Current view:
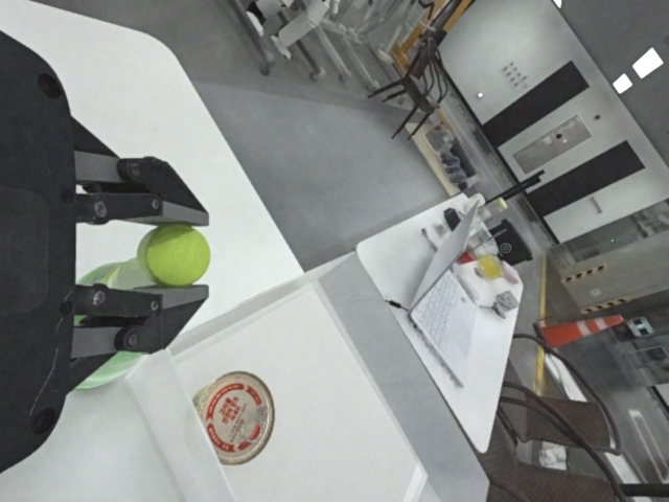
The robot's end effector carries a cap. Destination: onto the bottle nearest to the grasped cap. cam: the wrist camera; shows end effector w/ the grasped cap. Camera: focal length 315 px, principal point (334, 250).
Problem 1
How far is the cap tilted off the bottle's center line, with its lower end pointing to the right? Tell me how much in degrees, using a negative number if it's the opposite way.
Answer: -10.6

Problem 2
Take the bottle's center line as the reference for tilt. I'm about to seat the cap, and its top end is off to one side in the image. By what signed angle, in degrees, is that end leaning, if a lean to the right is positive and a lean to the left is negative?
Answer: 10.6°

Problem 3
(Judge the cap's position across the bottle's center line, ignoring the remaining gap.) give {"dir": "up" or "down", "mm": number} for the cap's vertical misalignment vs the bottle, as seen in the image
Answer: {"dir": "up", "mm": 2}

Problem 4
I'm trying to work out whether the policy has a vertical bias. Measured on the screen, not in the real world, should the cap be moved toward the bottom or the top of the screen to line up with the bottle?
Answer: Bottom

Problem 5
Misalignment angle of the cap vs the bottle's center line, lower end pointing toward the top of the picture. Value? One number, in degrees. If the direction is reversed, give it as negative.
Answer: +23.4

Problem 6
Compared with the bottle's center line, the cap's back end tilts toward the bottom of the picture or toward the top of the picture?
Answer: down

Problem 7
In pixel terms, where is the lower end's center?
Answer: (171, 255)

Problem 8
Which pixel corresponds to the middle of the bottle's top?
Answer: (146, 278)

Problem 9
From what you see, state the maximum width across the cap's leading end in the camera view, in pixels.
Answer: 65 px

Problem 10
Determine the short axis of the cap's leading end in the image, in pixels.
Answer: 61 px

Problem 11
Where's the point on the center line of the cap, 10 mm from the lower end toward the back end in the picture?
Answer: (179, 255)

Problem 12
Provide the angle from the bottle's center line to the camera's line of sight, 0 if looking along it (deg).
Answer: 27.8 degrees

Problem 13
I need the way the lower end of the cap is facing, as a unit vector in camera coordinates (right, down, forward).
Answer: [-0.74, 0.01, 0.68]

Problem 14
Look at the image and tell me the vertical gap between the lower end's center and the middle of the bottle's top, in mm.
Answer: 27 mm

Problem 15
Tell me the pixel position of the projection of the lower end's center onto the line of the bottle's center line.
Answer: (163, 256)

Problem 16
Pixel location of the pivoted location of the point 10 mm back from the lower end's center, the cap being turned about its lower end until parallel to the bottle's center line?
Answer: (178, 246)

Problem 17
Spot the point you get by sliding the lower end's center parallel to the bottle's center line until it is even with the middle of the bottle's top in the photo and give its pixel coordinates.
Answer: (153, 277)
